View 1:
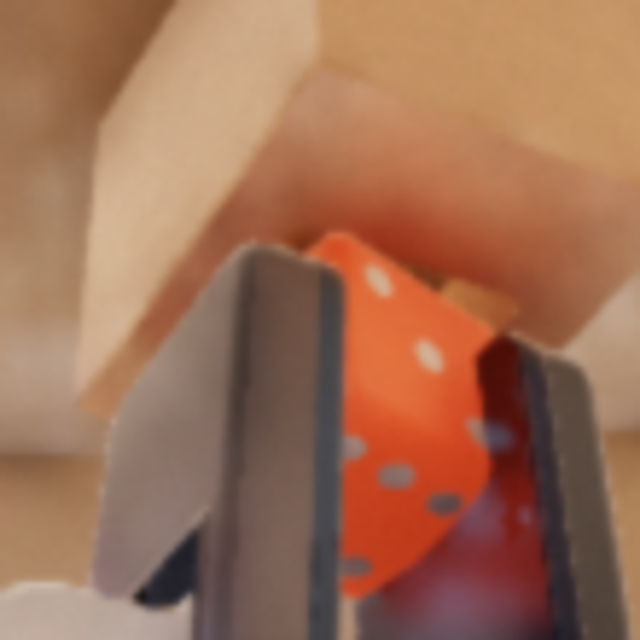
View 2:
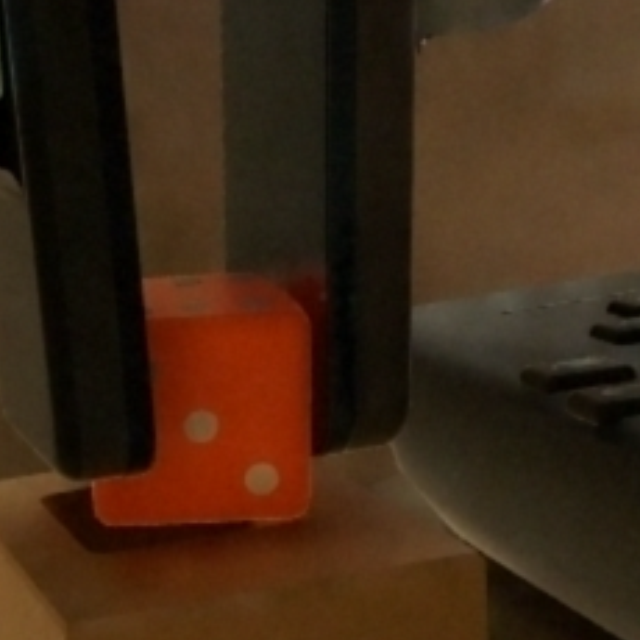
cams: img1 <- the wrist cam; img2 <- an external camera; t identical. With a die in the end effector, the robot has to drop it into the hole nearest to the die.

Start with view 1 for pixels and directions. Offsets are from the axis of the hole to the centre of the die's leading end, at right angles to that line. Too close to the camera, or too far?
Too close.

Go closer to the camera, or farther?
Farther.

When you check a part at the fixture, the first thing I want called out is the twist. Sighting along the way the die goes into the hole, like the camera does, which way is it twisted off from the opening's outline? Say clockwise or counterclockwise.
clockwise

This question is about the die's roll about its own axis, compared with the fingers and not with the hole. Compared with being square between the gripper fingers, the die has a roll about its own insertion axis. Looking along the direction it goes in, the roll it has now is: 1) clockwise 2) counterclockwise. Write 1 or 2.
1

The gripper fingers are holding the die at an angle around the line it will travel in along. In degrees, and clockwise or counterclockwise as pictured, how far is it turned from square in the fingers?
13 degrees, clockwise

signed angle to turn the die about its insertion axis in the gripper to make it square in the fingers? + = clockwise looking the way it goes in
-13°

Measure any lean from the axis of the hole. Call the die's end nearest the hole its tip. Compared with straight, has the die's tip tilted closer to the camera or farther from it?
Farther from the camera.
